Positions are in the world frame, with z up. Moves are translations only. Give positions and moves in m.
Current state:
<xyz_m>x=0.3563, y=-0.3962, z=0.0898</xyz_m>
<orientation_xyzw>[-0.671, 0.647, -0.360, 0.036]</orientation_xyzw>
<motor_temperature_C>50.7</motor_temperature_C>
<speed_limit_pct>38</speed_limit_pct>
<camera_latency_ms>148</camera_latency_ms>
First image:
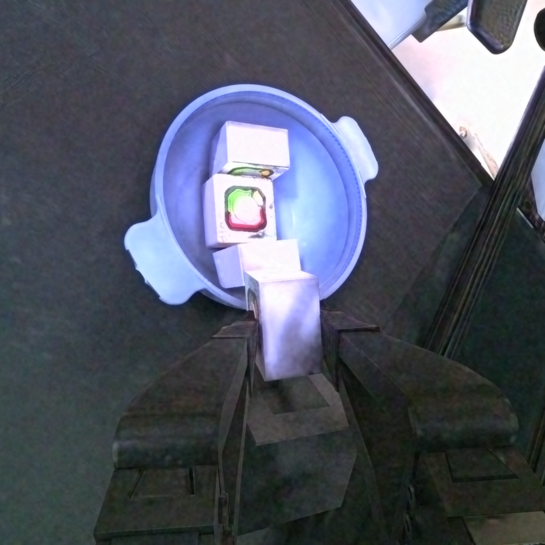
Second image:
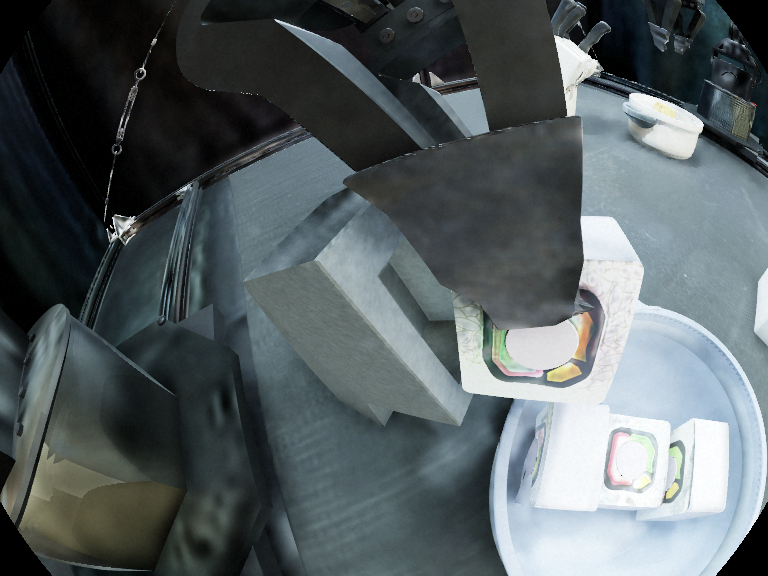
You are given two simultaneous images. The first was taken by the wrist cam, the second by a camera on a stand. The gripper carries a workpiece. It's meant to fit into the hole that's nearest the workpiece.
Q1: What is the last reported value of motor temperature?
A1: 50.7 C
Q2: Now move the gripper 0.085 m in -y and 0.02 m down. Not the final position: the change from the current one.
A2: x=0.0000, y=-0.0850, z=-0.0200
